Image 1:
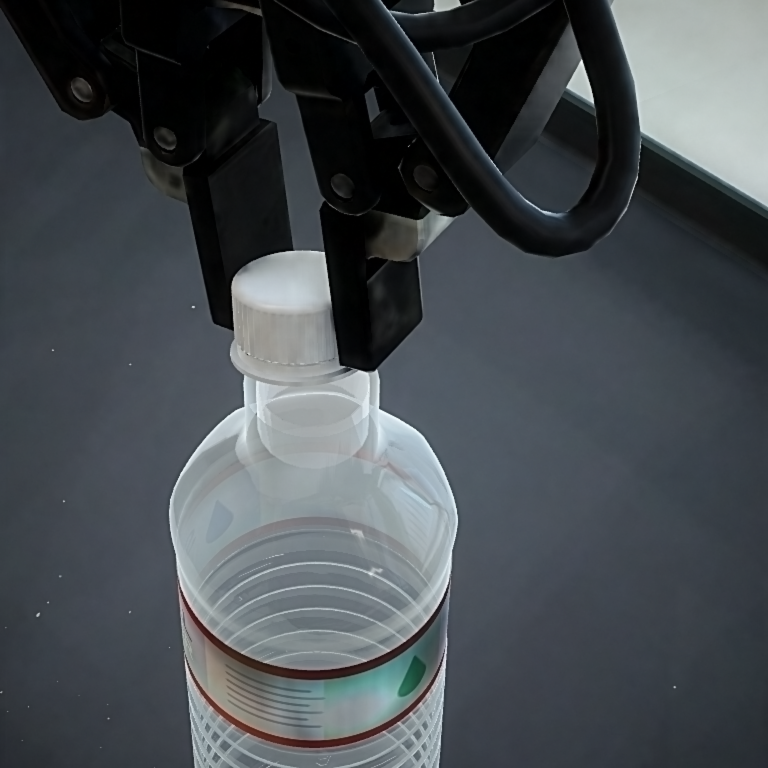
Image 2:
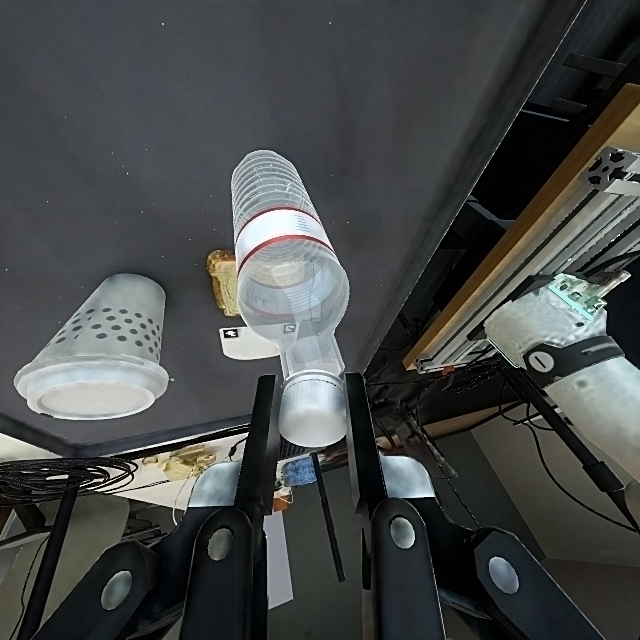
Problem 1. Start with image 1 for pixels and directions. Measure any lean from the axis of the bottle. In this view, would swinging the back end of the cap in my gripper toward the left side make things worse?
Yes
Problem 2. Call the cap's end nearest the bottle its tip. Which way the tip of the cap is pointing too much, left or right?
It points too much to the right.
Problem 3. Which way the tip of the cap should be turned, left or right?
It should be turned to the left.
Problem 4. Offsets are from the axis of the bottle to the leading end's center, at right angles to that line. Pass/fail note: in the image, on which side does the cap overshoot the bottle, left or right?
Left
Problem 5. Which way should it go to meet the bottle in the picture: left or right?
Right
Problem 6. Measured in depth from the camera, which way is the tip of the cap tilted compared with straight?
Toward the camera
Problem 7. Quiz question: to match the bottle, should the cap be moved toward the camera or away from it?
Toward it
